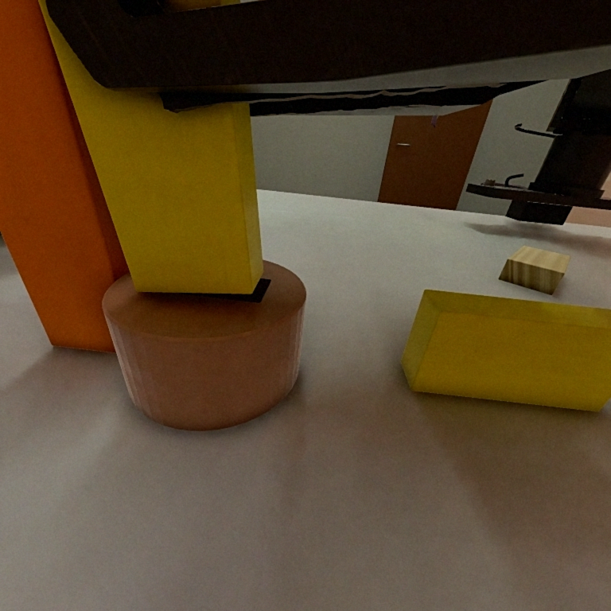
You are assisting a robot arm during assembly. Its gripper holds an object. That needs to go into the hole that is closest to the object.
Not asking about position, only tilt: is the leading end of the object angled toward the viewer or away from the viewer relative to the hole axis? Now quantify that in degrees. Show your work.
If it were straight, the object would be seen about 66° from end-on
It's seen about 68° from end-on
Its back end leans 68 - 66 = 2° away from the viewer, so its leading end points toward the viewer
Answer: toward, 2 deg
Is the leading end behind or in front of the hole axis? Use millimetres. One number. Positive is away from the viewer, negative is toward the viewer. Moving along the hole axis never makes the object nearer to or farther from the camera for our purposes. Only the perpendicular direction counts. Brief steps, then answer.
Leading end at (204, 281), hole at (214, 284)
Gap along the axis ≈ 2.7 mm
Pushed straight in, it lands at (205, 291)
Its miss has a component of 6.1 px toward the viewer
Scale that way ≈ 1.55 px/mm
Offset = 6.1 / 1.55 = 3.9 mm
Answer: -3.9
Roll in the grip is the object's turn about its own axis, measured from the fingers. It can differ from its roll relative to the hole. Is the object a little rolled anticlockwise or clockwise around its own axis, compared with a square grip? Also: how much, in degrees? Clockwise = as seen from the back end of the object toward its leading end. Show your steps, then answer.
Across its leading end, its midline runs from (151, 280) to (258, 282)
Square in the fingers, that would run from (149, 283) to (259, 280)
So it's rolled about 6° clockwise
Answer: clockwise, 6 deg
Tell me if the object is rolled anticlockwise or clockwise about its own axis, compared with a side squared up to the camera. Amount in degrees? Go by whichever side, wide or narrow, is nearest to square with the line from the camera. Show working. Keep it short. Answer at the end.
Across its leading end, its midline runs from (151, 280) to (258, 282)
Square to the camera, that would run from (143, 291) to (258, 273)
So it's rolled about 25° clockwise
Answer: clockwise, 25 deg
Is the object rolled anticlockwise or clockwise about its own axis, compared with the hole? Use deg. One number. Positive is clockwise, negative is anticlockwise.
-1
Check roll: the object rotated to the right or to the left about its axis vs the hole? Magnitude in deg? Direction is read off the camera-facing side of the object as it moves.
right, 1 deg
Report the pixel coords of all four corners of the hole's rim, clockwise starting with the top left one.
(146, 289), (176, 268), (271, 279), (260, 303)
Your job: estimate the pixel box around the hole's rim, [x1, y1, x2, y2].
[146, 268, 271, 303]
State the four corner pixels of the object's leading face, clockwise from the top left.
(135, 292), (165, 270), (264, 272), (252, 295)
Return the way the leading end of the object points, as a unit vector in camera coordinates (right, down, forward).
[0.01, 0.88, 0.48]
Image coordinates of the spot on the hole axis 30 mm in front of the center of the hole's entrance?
(204, 166)
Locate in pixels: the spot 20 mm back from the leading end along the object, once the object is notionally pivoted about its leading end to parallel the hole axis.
(196, 202)
